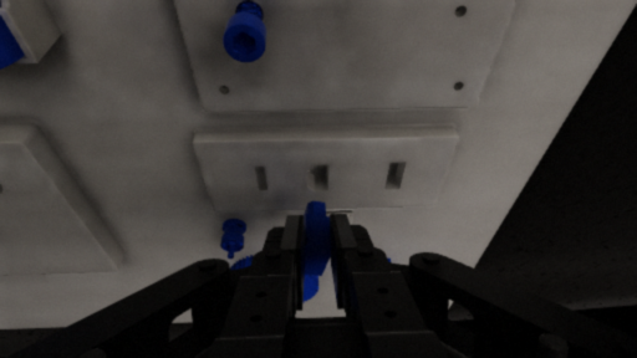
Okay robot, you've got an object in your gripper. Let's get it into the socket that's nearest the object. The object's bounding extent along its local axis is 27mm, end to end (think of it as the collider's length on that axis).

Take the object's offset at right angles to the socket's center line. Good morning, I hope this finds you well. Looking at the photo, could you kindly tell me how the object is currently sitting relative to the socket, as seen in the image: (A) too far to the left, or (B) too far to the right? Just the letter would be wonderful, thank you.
A

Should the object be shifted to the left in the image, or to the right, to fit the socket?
It should be shifted to the right.

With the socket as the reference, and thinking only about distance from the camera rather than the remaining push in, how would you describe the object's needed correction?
Closer to the camera

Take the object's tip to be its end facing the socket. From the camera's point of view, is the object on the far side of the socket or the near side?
The far side

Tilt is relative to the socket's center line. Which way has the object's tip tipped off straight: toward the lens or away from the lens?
Away from the lens, by 5°.

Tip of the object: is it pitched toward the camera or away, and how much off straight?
Away, 5°

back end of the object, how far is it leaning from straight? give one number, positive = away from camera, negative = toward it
-5°
